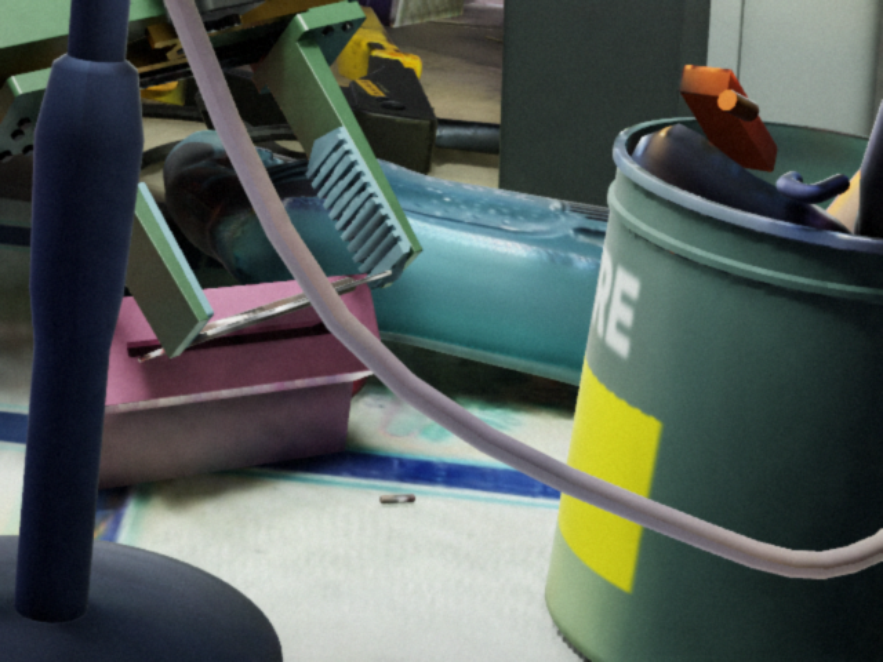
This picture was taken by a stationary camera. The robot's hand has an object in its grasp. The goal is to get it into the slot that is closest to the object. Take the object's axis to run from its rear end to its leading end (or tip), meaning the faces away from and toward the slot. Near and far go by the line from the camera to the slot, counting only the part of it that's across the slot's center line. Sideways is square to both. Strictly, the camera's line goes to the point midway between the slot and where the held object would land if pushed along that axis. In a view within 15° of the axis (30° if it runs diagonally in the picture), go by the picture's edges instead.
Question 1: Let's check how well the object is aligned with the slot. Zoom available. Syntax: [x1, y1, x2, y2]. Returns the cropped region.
[90, 90, 530, 530]
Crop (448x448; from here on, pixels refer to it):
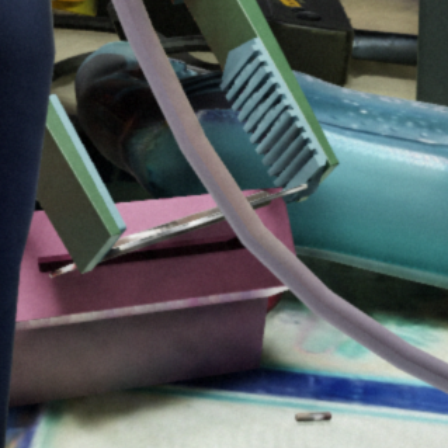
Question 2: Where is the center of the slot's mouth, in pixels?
(146, 252)
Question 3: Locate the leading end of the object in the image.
(145, 243)
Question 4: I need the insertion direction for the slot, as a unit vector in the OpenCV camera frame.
[-0.56, 0.21, 0.80]
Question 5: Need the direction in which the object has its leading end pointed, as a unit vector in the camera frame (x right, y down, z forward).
[-0.56, 0.20, 0.80]
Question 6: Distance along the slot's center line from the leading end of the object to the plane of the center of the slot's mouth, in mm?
0.9 mm
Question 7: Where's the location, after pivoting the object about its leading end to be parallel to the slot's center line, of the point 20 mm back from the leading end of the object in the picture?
(177, 230)
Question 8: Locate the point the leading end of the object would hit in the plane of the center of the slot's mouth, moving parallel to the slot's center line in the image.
(144, 244)
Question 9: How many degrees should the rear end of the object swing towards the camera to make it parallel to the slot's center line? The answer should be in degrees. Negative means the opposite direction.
0
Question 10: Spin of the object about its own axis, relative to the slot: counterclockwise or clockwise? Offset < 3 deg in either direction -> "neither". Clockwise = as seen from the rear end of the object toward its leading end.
Counterclockwise
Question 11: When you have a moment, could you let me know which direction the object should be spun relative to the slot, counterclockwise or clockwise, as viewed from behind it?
Clockwise
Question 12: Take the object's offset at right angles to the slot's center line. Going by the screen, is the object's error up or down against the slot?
The error is up on the screen.
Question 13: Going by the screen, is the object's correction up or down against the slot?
The correction is down on the screen.
